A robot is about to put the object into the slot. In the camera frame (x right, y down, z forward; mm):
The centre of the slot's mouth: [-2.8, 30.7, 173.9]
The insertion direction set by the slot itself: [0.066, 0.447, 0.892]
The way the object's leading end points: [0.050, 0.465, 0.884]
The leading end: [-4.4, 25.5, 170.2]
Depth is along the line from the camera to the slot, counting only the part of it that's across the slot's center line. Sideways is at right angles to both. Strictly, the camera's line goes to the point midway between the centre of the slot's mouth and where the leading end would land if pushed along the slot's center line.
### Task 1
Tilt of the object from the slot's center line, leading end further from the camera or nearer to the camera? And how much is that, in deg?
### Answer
1° nearer

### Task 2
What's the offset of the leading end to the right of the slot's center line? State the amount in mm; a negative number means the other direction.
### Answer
-0.4

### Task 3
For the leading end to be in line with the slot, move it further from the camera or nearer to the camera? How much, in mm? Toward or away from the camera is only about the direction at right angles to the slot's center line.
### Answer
3.2 mm nearer

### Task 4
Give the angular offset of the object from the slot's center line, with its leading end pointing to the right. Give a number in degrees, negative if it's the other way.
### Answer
-1
